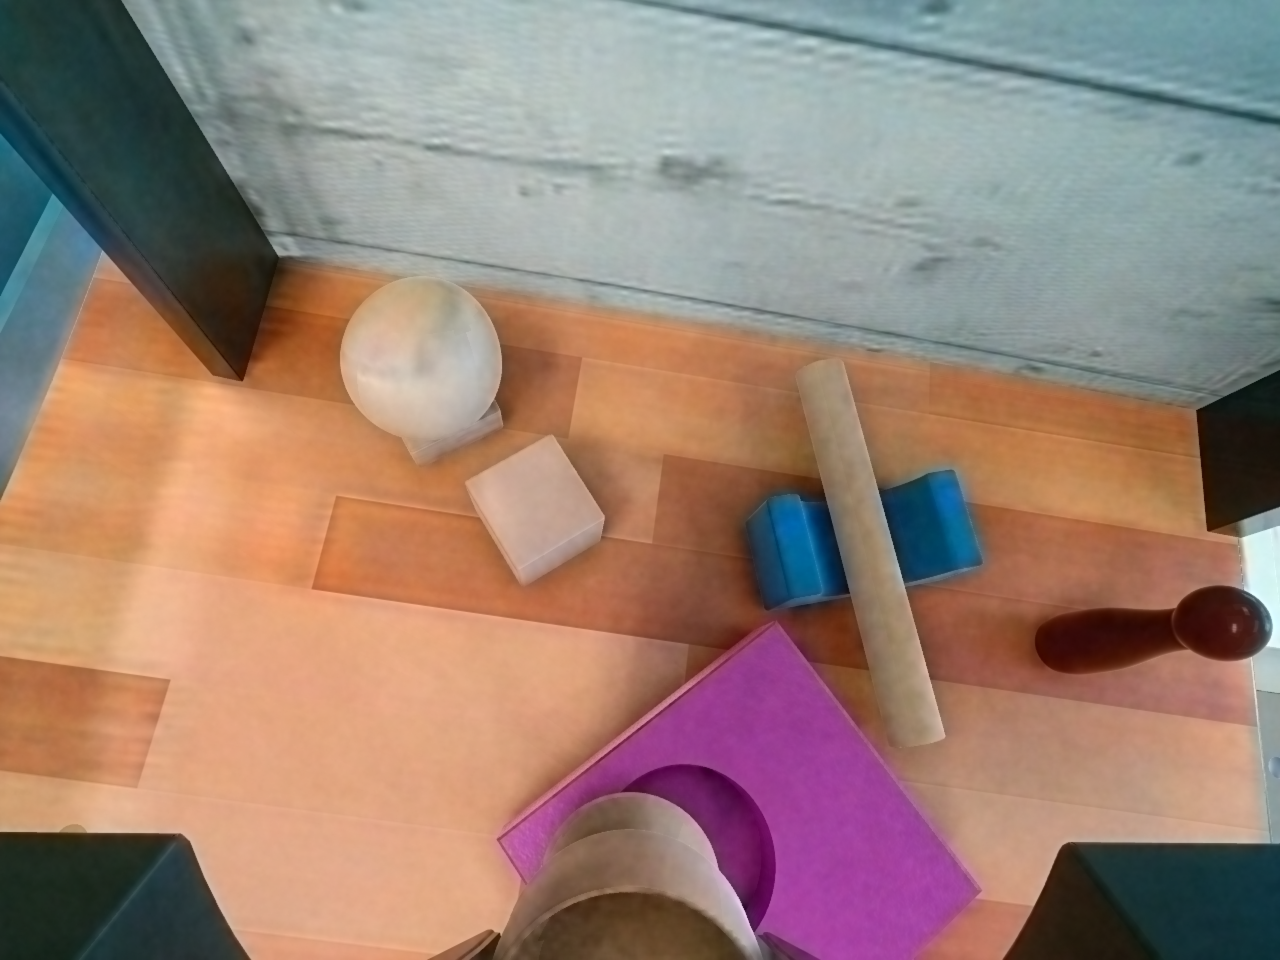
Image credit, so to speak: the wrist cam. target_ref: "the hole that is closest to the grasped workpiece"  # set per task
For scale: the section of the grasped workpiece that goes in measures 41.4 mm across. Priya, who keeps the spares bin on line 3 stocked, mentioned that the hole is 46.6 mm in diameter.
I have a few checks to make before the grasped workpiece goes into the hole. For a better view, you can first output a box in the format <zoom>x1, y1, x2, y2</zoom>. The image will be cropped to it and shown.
<zoom>310, 440, 830, 960</zoom>
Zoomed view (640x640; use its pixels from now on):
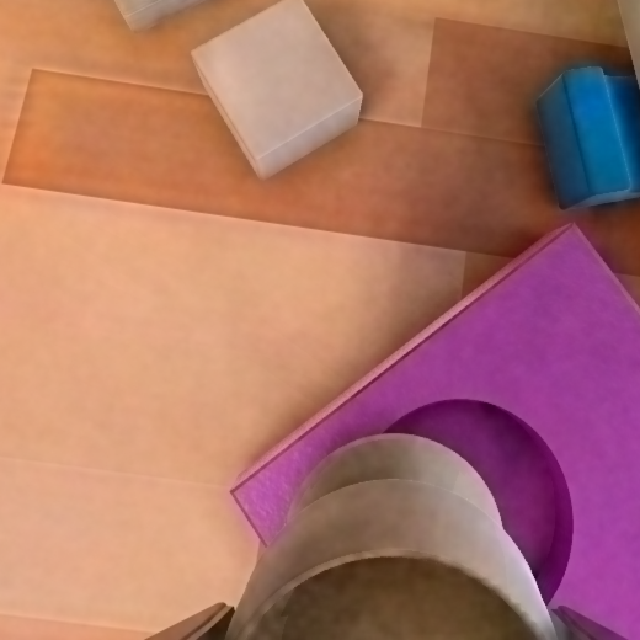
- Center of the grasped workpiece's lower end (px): (393, 542)
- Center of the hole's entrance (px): (461, 520)
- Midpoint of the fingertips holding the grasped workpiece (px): (386, 629)
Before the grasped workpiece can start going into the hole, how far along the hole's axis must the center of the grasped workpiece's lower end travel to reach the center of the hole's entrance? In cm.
Can't tell exactly when looking along the axis: probably 1.00 to 3.30 cm. A side view would help.
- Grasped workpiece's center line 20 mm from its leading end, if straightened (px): (403, 567)
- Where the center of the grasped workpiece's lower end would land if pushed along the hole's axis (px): (387, 528)
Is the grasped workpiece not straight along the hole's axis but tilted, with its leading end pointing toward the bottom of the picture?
No
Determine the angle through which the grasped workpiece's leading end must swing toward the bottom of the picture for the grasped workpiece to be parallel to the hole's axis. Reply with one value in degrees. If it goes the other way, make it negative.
12
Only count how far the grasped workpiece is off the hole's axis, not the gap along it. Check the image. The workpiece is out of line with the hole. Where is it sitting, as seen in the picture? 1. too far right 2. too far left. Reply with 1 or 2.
2
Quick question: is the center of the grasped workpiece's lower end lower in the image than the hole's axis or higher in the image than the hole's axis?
Lower
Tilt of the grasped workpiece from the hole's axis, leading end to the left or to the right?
Right
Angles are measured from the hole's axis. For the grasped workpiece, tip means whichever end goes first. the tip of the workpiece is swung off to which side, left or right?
right
